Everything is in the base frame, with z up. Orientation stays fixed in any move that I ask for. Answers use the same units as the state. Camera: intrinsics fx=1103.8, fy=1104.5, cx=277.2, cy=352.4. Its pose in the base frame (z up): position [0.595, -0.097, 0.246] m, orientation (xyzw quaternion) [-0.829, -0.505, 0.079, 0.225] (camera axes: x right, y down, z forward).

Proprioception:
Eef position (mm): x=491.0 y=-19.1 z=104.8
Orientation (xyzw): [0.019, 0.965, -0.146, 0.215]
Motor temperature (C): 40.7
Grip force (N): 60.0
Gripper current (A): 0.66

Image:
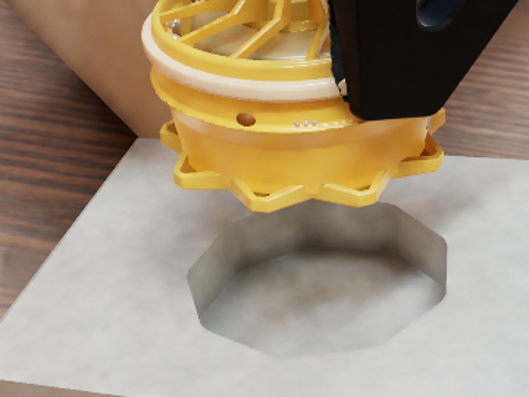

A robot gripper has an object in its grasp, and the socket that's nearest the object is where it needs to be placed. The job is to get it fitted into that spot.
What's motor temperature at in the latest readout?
40.7 C

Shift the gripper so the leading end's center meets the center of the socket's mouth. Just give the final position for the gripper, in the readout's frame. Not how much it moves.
x=502.8 y=-19.2 z=78.8
